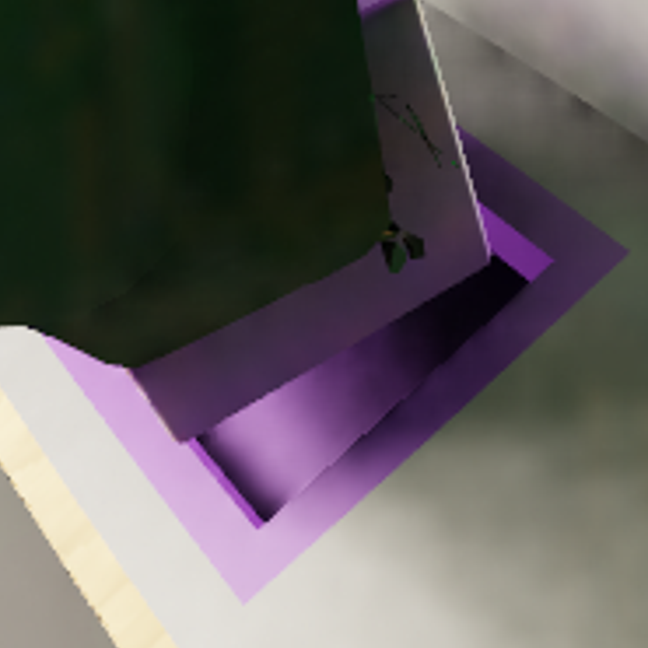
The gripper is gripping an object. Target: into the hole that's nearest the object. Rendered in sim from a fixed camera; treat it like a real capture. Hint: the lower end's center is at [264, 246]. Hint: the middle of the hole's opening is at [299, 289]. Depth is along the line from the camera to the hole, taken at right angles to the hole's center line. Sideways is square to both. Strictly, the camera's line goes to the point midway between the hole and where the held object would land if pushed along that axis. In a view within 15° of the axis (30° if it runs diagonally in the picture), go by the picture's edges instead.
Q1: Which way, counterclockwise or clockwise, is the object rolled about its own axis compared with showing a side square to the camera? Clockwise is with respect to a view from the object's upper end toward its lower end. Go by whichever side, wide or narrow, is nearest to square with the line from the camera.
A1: counterclockwise
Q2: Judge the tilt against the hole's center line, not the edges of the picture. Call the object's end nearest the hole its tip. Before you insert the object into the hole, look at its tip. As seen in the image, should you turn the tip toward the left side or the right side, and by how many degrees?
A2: The right side, 8.1 degrees
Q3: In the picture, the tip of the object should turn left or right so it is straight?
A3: right
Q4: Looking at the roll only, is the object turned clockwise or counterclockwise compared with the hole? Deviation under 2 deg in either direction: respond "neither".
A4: clockwise
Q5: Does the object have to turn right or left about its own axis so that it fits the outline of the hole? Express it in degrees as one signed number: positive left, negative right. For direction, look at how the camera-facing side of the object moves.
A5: -7.3
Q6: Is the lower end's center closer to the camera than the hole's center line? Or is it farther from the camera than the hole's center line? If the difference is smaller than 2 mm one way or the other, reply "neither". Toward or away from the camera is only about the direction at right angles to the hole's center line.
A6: neither
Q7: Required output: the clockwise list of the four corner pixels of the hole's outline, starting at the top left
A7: [84, 310], [337, 91], [554, 266], [253, 532]
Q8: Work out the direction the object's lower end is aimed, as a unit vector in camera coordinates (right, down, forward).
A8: [0.29, 0.57, 0.77]
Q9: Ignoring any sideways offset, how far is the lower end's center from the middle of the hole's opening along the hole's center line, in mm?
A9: 5.7 mm
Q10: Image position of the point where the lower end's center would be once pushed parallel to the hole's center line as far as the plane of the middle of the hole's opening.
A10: [300, 293]
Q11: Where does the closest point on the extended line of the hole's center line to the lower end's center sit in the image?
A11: [263, 242]
